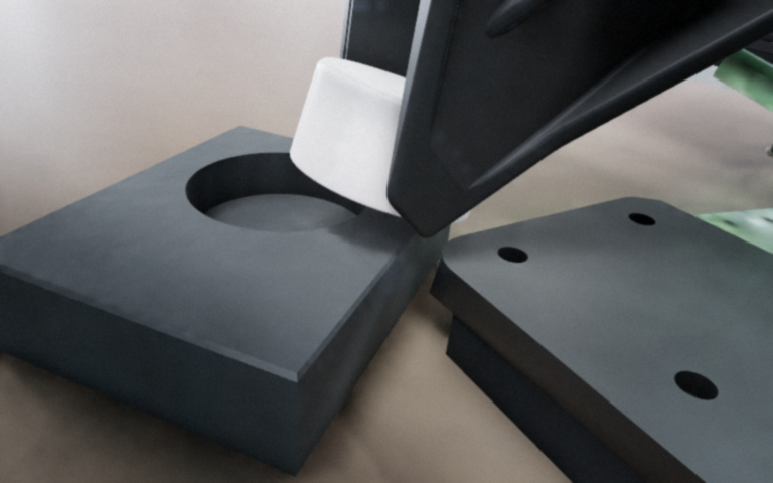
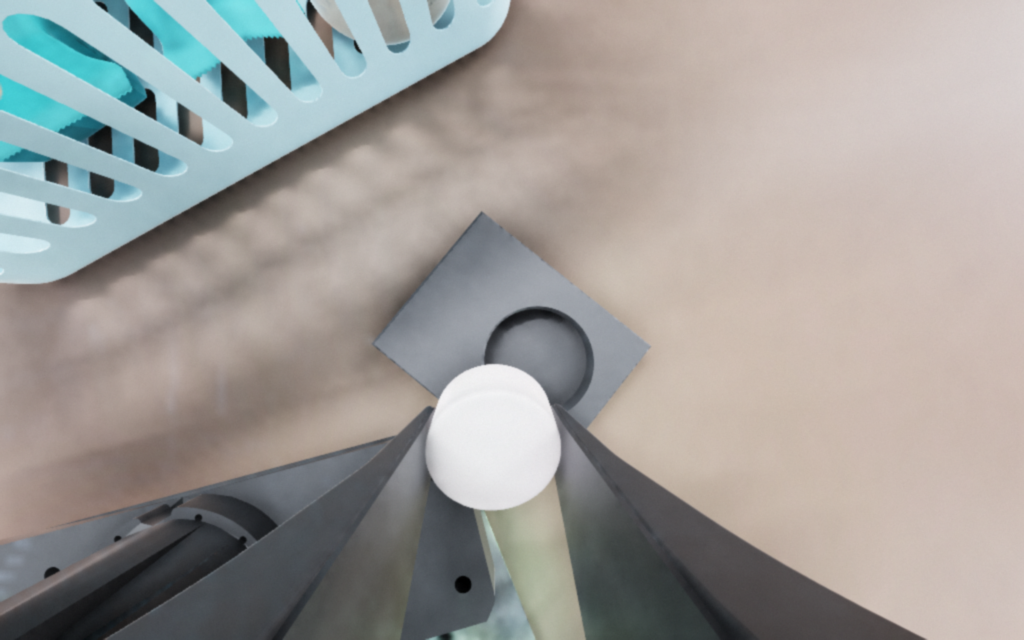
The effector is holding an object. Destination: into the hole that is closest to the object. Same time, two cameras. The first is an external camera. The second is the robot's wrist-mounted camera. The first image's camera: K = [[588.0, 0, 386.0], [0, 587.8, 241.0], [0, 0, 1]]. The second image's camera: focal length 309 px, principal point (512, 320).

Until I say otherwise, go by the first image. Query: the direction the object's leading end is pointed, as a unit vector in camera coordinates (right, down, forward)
[-0.33, 0.88, 0.35]
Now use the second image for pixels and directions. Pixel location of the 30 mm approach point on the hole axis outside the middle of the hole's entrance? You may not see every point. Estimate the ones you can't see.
(546, 371)
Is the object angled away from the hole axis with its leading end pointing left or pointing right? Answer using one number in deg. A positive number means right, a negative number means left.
-3
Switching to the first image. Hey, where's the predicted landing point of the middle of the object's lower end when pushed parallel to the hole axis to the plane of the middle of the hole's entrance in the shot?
(377, 214)
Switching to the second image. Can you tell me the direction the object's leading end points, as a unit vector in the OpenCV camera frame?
[-0.06, -0.22, 0.97]
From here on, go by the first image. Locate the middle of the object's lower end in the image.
(380, 181)
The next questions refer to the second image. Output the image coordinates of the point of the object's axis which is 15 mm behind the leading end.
(493, 444)
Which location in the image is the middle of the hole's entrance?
(537, 362)
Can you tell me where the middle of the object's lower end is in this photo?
(493, 417)
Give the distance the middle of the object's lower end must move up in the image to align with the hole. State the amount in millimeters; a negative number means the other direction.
18.2
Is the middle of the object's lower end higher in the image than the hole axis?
No
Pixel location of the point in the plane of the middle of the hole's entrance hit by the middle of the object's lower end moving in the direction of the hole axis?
(495, 412)
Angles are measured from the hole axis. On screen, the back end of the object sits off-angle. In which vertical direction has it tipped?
Down
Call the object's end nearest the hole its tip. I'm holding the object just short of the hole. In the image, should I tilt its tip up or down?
Down
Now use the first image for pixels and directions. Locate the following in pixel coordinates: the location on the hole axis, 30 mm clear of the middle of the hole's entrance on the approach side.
(282, 52)
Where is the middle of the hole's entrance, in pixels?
(282, 187)
